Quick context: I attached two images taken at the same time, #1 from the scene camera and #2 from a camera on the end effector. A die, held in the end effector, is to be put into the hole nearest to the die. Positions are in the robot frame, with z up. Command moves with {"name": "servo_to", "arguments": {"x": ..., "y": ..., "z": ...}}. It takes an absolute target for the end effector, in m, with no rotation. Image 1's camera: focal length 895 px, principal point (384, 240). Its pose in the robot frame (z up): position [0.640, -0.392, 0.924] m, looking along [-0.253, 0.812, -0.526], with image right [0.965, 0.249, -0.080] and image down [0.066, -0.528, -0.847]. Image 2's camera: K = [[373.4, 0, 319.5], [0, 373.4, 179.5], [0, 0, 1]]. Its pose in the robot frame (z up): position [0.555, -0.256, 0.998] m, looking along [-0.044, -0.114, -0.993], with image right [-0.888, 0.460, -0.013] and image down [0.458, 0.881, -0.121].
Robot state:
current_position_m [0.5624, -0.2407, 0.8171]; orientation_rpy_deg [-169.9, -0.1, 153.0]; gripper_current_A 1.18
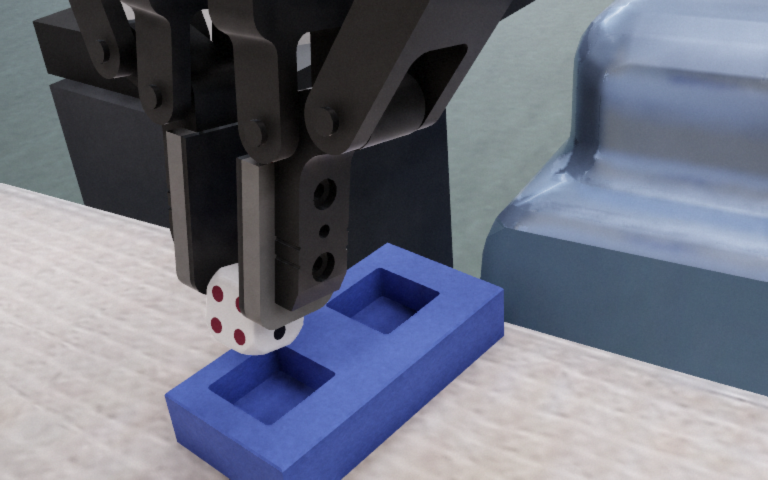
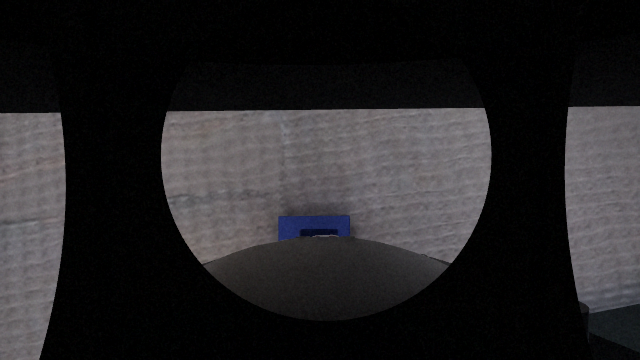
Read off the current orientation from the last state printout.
[-169.9, -0.1, 153.0]
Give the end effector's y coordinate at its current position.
-0.2407
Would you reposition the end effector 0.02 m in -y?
{"name": "servo_to", "arguments": {"x": 0.5624, "y": -0.2607, "z": 0.8171}}
